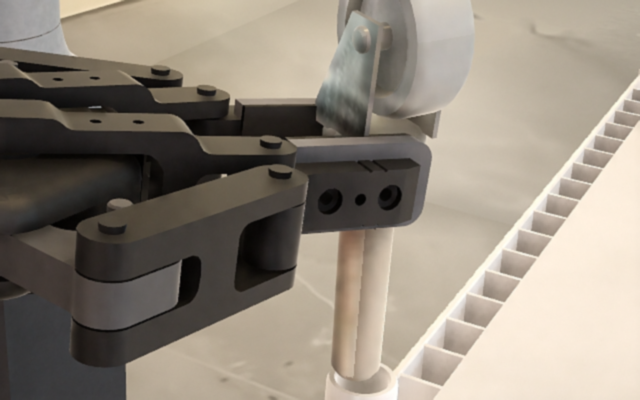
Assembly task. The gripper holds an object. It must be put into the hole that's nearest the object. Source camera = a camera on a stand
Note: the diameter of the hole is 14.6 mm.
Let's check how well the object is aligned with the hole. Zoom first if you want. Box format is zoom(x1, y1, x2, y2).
zoom(190, 150, 430, 390)
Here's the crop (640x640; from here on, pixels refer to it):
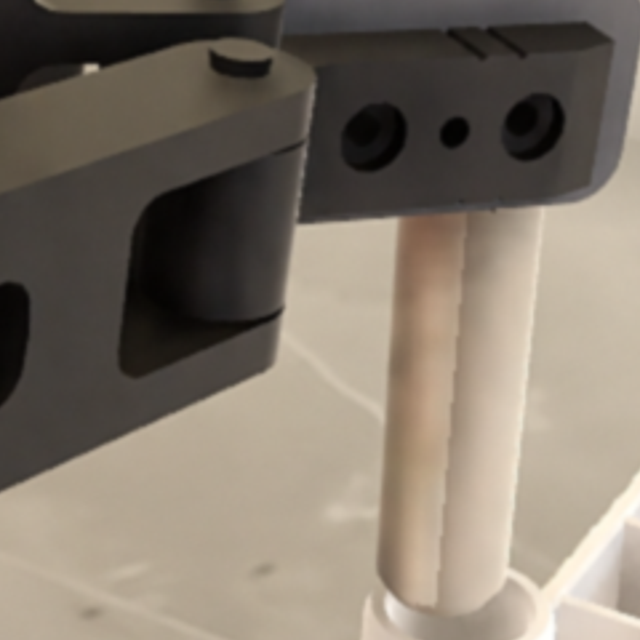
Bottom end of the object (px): (437, 589)
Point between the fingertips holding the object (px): (469, 27)
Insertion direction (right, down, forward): [-0.06, 0.90, 0.43]
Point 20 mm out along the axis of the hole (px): (474, 443)
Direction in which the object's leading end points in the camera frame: [-0.06, 0.90, 0.42]
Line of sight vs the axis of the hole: 55.6°
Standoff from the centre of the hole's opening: 3.1 mm
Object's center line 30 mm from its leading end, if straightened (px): (457, 338)
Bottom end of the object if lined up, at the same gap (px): (462, 581)
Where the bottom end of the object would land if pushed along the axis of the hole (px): (435, 614)
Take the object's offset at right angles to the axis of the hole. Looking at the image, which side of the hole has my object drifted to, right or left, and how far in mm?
Left, 2.6 mm
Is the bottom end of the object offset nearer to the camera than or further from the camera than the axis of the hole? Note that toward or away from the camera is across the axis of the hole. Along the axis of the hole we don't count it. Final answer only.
Nearer
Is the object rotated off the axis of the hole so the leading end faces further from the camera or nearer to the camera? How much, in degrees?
Nearer, 0.5°
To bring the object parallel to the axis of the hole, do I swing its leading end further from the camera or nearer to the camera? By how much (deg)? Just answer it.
Further, 0.5°
